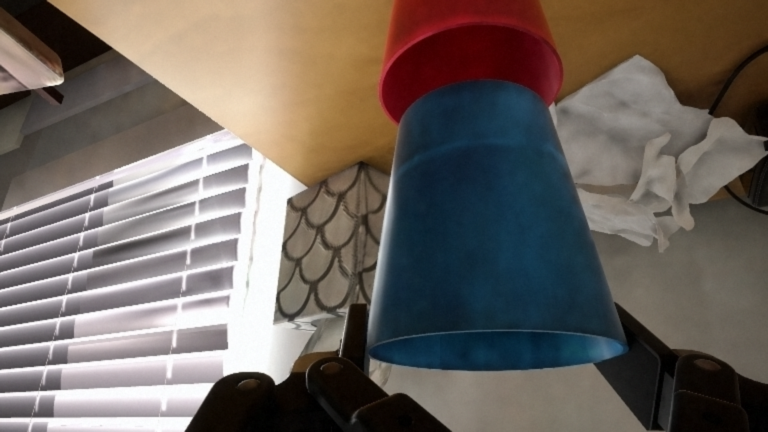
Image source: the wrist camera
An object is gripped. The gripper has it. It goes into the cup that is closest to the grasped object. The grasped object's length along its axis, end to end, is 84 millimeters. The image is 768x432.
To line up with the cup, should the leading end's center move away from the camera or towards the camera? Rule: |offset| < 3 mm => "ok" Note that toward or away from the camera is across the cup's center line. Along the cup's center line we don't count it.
away

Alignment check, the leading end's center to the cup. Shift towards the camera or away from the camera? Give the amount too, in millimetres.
away, 11.5 mm
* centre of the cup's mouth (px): (468, 92)
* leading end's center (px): (472, 129)
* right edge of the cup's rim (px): (559, 81)
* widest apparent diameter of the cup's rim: 179 px
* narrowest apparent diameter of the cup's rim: 114 px
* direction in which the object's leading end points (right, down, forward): [0.02, -0.90, 0.43]
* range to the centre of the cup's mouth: 20.9 cm
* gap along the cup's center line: 26.8 mm
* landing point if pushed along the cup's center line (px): (468, 74)
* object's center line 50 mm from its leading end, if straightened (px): (481, 252)
